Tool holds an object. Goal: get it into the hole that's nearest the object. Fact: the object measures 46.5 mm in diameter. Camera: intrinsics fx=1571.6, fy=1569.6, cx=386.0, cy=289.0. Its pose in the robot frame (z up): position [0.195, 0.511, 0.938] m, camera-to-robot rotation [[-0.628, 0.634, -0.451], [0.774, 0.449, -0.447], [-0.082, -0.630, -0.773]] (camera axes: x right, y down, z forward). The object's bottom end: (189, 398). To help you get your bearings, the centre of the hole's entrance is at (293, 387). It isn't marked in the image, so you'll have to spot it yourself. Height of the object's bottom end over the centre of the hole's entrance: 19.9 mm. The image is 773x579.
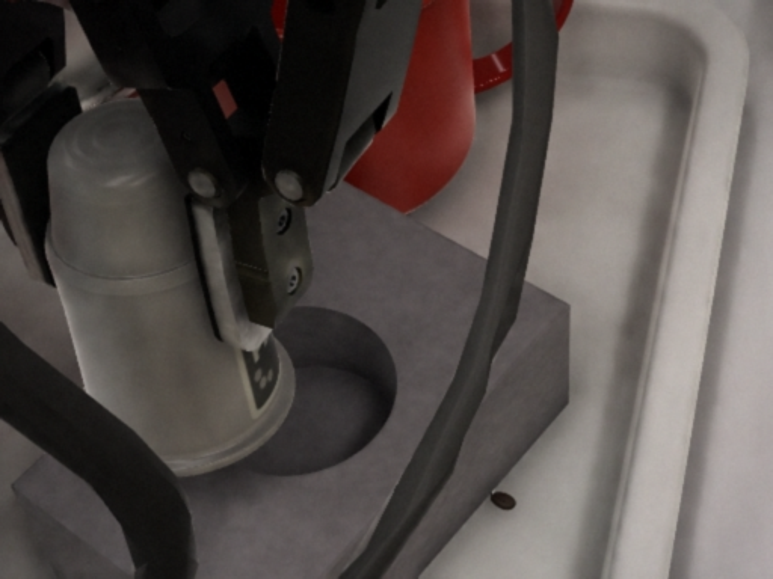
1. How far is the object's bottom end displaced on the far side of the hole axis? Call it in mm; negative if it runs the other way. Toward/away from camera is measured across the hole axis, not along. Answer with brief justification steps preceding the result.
Lower end at (189, 398), hole at (293, 387)
Gap along the axis ≈ 19.9 mm
Pushed straight in, it lands at (205, 448)
Its miss has a component of 36.2 px towards the camera
Scale that way ≈ 3.55 px/mm
Offset = 36.2 / 3.55 = 10.2 mm
Answer: -10.2

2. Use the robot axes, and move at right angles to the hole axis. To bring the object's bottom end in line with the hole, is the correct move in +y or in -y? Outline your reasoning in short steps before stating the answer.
Move right ≈ 22.9 mm, along [-0.81, 0.58, 0.00]
Move away from the camera ≈ 10.2 mm, along [-0.58, -0.81, 0.00]
y: 22.9 × 0.58 + 10.2 × -0.81 = 5.0 mm
Answer: +y

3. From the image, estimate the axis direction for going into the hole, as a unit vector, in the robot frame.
[0.00, 0.00, -1.00]

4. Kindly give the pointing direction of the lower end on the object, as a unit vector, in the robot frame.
[0.11, 0.10, -0.99]

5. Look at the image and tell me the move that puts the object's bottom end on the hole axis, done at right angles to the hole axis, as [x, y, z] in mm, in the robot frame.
[-24.6, 5.1, 0.0]

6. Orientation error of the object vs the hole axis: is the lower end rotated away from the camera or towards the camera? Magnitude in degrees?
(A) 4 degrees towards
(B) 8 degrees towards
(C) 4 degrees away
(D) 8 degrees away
B

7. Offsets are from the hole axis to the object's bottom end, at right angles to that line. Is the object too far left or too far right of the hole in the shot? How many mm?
Left, 22.9 mm

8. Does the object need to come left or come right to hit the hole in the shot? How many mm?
Right, 22.9 mm

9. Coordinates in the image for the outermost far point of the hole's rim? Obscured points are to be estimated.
(271, 310)
